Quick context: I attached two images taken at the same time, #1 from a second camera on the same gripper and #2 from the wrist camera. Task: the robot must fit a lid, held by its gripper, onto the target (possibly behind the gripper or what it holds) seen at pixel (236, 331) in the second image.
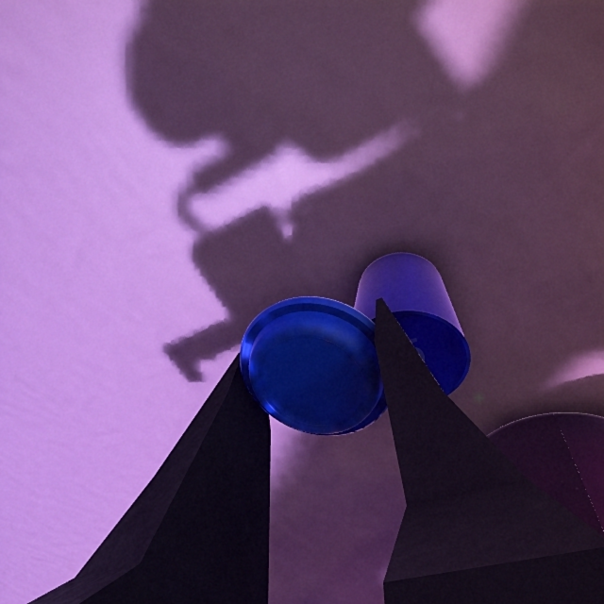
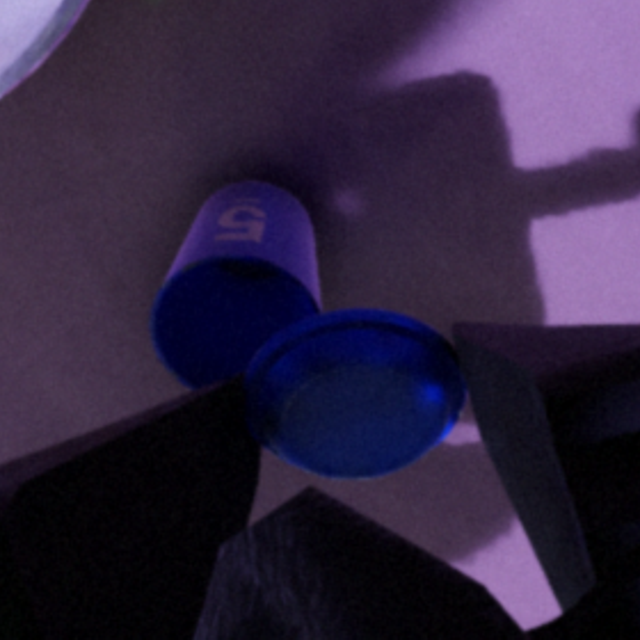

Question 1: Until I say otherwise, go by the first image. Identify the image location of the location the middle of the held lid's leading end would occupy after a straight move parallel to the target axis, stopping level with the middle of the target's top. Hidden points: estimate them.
[319, 350]
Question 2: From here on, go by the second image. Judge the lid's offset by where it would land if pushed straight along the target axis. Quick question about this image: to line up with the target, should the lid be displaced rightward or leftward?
It should be displaced leftward.
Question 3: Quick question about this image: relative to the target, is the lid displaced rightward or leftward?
It's displaced rightward.
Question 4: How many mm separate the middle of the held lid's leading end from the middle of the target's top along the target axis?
6.1 mm
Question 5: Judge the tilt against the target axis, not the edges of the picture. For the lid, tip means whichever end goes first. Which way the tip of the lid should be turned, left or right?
It should be turned to the right.
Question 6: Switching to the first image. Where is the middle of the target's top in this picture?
[406, 361]
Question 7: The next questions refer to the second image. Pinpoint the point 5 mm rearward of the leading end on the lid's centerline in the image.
[356, 412]
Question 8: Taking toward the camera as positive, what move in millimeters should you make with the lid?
5.1 mm
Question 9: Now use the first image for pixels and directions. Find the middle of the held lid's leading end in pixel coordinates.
[317, 366]
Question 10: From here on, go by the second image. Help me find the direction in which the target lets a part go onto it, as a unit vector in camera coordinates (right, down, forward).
[0.07, -0.36, 0.93]
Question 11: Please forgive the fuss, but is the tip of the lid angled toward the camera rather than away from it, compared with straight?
Yes
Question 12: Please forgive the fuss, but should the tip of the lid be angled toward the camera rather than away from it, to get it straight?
No
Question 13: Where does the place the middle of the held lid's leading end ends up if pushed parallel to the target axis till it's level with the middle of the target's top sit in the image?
[352, 366]
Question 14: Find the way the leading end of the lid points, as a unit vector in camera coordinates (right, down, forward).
[-0.03, -0.49, 0.87]
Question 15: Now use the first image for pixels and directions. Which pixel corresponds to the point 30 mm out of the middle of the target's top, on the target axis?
[414, 458]
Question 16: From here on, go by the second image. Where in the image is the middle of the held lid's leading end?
[353, 389]
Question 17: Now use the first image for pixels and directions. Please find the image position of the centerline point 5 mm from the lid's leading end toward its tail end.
[313, 378]
